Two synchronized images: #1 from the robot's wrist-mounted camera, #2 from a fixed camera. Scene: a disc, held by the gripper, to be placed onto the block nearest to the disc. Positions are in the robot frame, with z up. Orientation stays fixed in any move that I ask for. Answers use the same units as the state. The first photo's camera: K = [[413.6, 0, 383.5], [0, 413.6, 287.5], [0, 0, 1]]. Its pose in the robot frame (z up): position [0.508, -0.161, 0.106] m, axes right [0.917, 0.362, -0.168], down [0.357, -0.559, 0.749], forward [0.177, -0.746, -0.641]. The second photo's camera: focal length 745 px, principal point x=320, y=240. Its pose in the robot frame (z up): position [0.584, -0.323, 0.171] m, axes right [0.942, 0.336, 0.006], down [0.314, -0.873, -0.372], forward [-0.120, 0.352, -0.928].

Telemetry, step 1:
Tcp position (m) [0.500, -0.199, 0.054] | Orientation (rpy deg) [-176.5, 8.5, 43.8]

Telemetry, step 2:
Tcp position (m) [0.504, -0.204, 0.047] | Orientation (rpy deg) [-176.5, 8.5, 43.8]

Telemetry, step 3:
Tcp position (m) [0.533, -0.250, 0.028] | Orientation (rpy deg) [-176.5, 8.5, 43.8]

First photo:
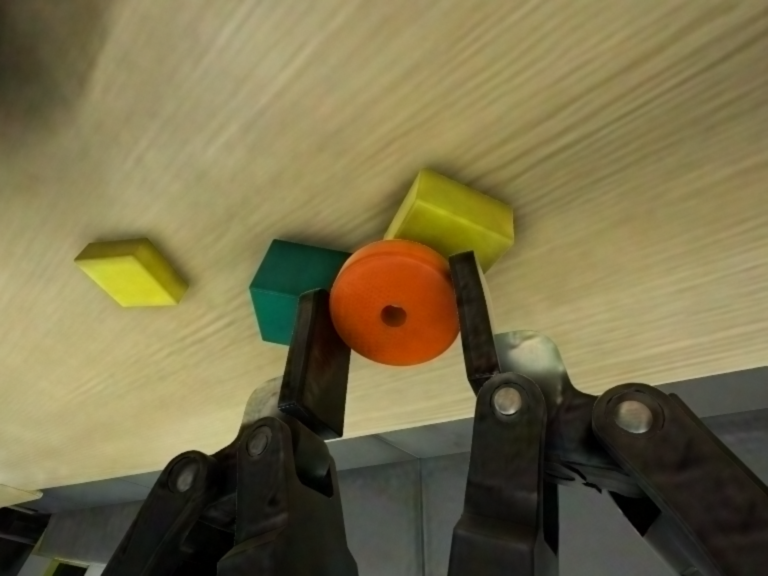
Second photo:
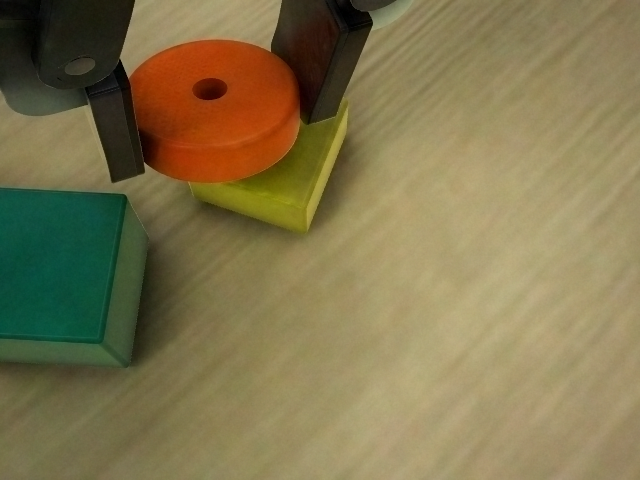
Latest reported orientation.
[-176.5, 8.5, 43.8]
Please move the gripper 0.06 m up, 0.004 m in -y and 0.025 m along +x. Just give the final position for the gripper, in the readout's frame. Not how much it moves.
[0.558, -0.254, 0.088]
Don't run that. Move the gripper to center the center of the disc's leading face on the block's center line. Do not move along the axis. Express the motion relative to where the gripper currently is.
[0.008, 0.009, 0.000]
